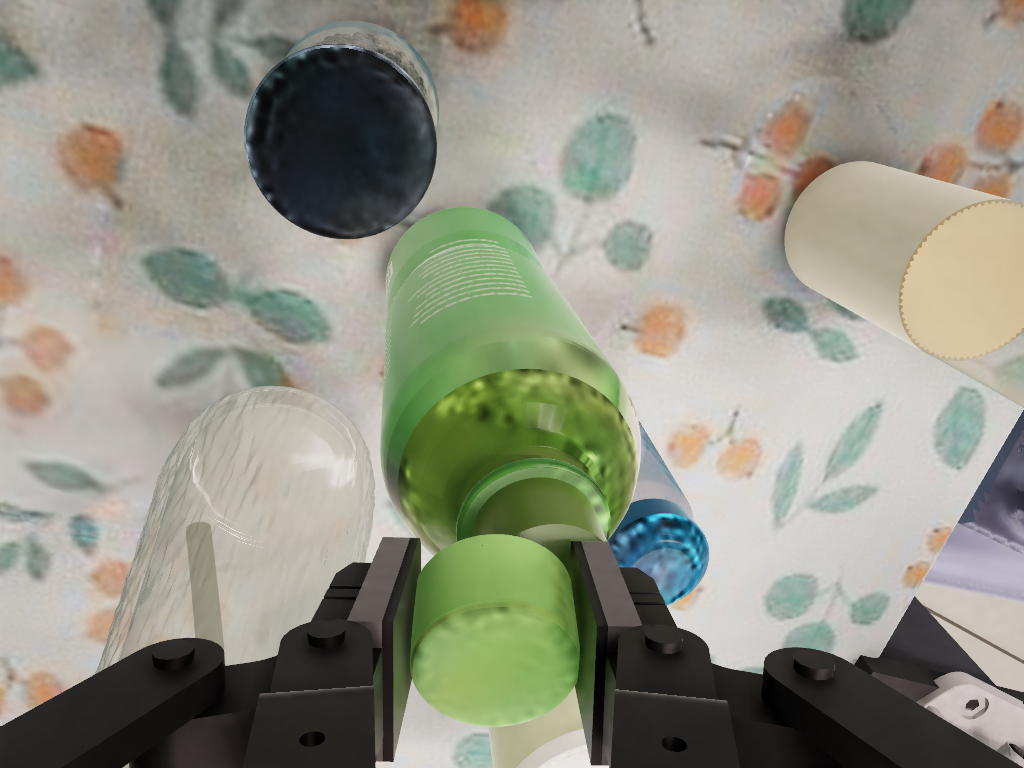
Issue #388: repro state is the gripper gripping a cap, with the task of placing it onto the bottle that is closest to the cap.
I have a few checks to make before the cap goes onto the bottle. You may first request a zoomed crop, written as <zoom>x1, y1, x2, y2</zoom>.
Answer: <zoom>310, 388, 690, 768</zoom>
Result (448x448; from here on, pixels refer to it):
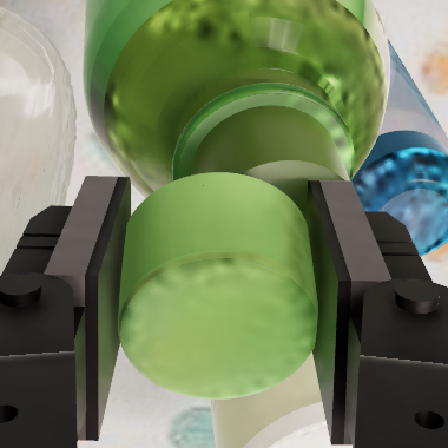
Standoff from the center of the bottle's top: 2 mm
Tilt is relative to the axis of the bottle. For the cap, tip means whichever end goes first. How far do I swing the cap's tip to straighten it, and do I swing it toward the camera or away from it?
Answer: 4.0°, away from the camera
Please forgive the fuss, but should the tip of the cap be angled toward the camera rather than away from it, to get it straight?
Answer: No
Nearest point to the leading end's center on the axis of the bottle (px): (283, 237)
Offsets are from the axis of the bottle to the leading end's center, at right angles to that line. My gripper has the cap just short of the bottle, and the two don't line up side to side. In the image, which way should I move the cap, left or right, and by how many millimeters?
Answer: Right, 11 mm
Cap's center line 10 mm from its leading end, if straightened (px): (224, 287)
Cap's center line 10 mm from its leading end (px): (218, 292)
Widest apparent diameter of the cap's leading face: 186 px
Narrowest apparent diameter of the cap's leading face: 141 px
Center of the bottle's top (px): (282, 230)
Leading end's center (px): (216, 245)
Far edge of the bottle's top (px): (295, 293)
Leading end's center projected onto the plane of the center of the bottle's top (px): (215, 238)
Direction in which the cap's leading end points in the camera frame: [-0.04, -0.48, 0.88]
